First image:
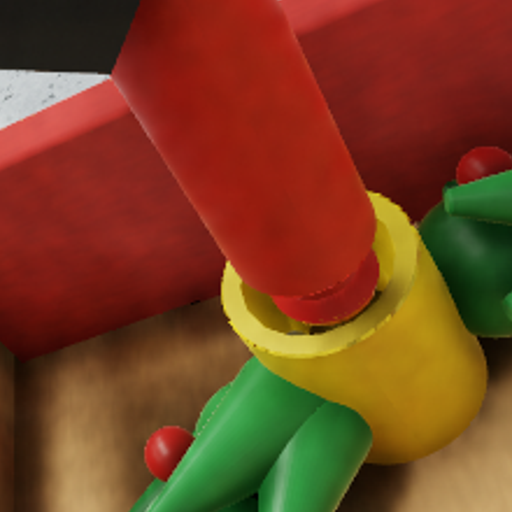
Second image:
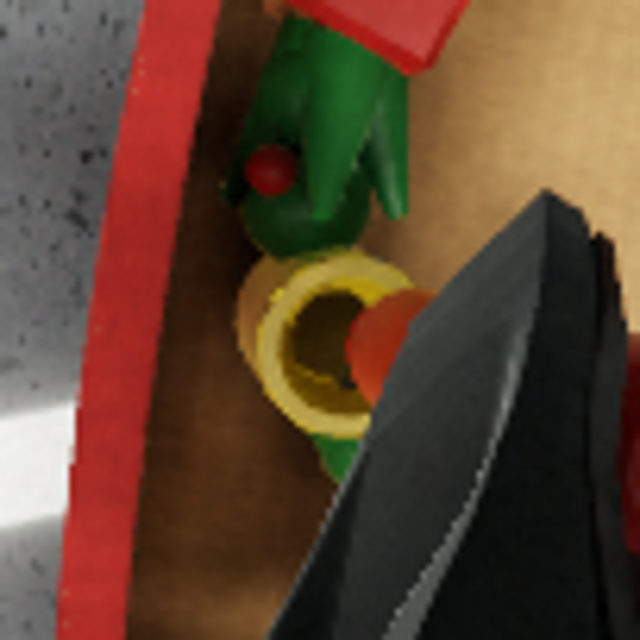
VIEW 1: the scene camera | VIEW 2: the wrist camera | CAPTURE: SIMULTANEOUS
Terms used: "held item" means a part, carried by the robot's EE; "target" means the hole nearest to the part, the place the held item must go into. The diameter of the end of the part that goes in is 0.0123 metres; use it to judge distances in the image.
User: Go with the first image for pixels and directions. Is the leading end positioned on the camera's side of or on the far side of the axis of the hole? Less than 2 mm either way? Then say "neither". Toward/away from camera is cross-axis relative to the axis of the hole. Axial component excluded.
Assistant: Camera's side
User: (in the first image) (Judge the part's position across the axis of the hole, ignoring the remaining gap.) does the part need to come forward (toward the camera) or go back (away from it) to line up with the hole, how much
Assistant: back, 5 mm
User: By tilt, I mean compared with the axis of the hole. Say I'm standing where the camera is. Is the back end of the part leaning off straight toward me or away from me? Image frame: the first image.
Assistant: Toward
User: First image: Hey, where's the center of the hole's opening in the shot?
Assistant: (315, 267)
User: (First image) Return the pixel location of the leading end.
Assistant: (327, 283)
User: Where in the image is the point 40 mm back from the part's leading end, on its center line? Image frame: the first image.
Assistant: (198, 48)
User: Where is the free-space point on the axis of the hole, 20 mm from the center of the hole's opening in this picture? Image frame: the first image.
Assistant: (246, 165)
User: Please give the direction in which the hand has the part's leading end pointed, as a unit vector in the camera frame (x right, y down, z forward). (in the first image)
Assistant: [0.50, 0.59, 0.64]
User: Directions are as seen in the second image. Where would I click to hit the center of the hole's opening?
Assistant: (348, 347)
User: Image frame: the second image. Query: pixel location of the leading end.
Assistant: (389, 344)
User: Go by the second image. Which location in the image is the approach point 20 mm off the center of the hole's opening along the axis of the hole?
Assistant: (382, 376)
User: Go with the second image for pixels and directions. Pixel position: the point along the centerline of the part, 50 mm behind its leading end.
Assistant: (542, 401)
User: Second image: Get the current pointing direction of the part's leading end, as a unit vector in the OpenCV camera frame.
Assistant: [-0.45, -0.12, 0.88]
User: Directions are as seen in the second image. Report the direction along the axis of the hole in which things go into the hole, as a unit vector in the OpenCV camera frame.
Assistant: [-0.40, -0.19, 0.90]
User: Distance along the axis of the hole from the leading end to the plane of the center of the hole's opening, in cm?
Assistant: 0.2 cm
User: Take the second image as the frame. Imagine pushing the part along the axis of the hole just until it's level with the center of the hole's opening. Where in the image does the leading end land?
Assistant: (385, 341)
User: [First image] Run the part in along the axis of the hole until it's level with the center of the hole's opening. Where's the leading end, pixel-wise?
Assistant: (335, 295)
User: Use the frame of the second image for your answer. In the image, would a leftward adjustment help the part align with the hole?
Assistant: Yes
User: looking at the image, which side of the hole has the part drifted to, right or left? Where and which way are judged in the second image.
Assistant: right
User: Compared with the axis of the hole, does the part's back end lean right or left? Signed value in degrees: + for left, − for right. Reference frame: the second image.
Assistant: -3.3
